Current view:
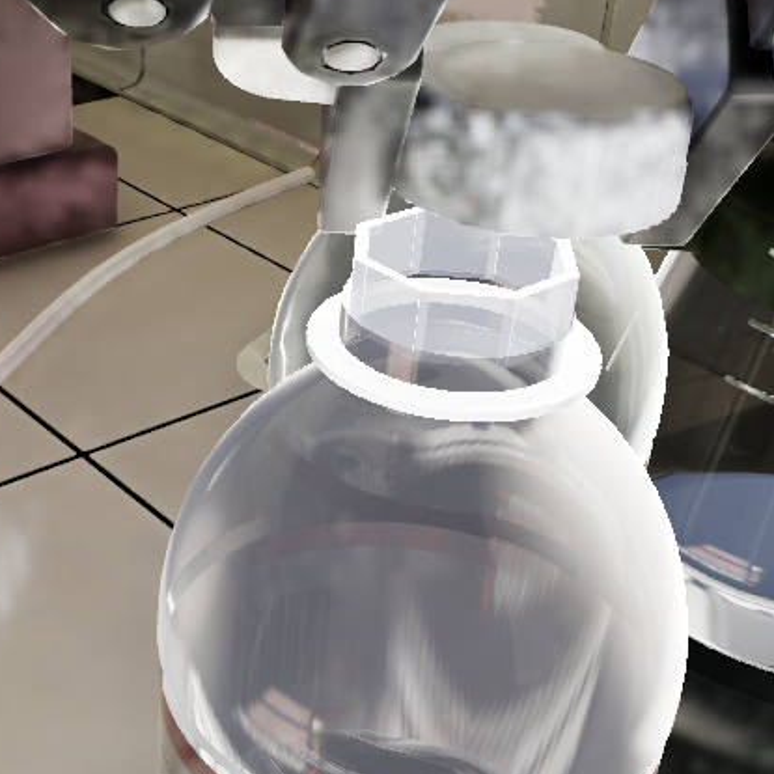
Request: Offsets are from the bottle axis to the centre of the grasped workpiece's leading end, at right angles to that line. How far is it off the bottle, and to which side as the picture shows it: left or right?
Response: 5.6 mm to the right
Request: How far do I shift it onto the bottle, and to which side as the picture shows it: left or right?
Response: 5.6 mm to the left
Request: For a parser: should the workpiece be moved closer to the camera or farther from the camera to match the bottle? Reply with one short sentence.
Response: It should be moved closer to the camera.
